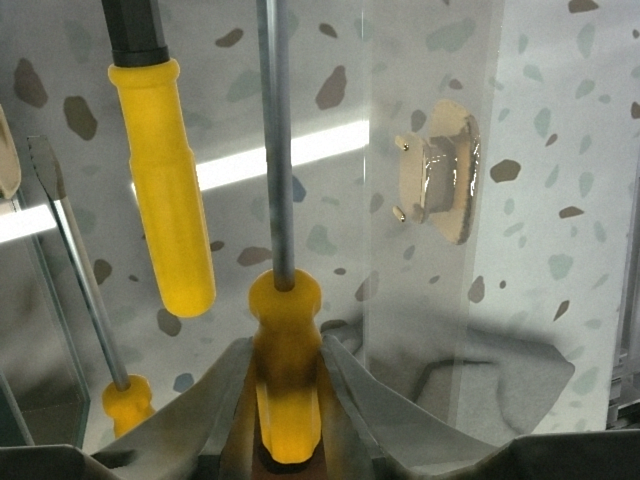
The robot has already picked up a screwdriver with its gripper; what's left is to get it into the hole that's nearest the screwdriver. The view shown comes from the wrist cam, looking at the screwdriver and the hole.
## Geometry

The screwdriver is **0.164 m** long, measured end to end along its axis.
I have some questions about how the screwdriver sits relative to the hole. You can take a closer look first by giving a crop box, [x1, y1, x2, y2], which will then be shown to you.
[200, 220, 460, 480]
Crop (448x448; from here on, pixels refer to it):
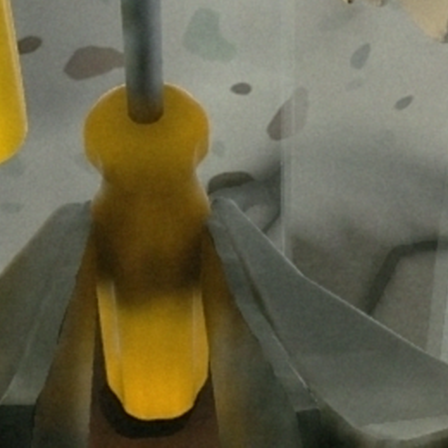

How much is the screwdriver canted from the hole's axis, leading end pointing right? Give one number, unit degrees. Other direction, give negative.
0

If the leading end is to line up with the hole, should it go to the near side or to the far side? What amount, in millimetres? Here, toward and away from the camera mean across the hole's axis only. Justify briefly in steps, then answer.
Leading end at (157,378), hole at (149,396)
Gap along the axis ≈ 4.1 mm
Pushed straight in, it lands at (158,394)
Its miss has a component of 0.7 px to the far side
Scale that way ≈ 4.48 px/mm
Offset = 0.7 / 4.48 = 0.2 mm
=> 0.2 mm to the near side

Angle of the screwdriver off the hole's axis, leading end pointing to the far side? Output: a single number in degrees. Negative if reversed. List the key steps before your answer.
If it were straight, the screwdriver would be seen about 41° from end-on
It's seen about 30° from end-on
Its back end leans 41 - 30 = 11° to the near side, so its leading end points to the far side
=> 11
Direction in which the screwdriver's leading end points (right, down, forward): [-0.01, 0.77, 0.64]
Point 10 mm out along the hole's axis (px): (146,357)
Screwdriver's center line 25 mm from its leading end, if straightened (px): (152,275)
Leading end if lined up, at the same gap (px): (148,380)
